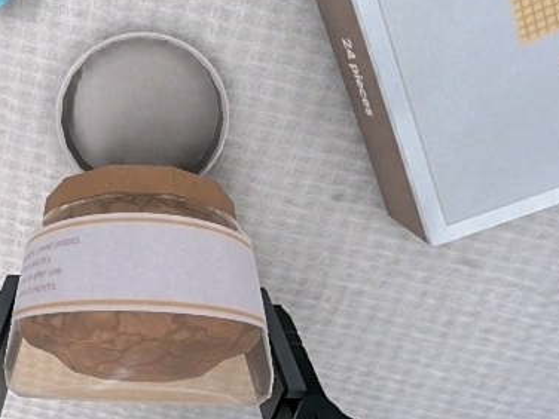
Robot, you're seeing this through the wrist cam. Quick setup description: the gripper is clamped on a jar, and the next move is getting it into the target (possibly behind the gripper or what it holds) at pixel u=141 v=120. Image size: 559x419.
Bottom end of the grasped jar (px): (139, 211)
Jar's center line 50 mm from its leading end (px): (136, 351)
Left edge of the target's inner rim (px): (60, 116)
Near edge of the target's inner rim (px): (145, 36)
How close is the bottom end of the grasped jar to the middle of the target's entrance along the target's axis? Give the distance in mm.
Unclear when looking along the axis: roughly 22 to 40 mm. A look from the side would settle it.
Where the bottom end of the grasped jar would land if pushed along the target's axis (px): (140, 181)
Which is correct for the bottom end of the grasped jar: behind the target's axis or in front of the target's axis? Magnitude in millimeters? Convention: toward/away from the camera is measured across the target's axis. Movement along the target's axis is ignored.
Behind, 31 mm
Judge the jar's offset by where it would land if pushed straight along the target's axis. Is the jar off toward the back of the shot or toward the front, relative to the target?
Toward the back
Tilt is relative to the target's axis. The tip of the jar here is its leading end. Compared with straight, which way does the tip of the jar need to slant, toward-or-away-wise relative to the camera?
Away from the camera
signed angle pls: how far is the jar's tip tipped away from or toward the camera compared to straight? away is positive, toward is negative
-39°
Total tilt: 39 degrees
